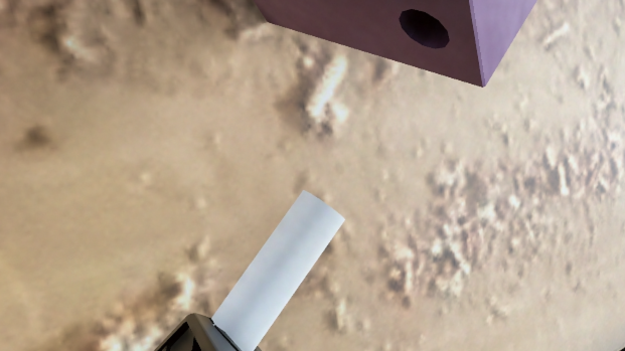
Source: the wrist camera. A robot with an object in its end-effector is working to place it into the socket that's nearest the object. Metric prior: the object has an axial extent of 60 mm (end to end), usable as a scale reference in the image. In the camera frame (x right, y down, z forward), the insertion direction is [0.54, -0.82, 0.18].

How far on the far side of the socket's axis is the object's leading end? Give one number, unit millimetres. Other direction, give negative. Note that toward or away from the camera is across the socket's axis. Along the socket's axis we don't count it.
-0.5
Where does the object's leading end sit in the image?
[323, 205]
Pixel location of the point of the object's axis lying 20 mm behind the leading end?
[246, 315]
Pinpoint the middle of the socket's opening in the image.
[423, 29]
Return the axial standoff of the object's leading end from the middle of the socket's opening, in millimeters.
33.9 mm
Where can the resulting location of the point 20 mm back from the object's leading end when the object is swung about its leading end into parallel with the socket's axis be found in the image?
[250, 319]
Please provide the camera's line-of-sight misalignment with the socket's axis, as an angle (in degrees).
60°
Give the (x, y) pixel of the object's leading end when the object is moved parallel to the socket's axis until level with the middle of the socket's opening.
[433, 34]
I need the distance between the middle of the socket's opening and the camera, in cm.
9.1 cm
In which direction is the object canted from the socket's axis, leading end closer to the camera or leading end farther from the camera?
Closer
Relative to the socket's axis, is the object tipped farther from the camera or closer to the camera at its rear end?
Farther
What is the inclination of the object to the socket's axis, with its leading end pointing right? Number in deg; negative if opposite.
3
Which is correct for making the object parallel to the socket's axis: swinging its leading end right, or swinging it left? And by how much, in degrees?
Left, 3°
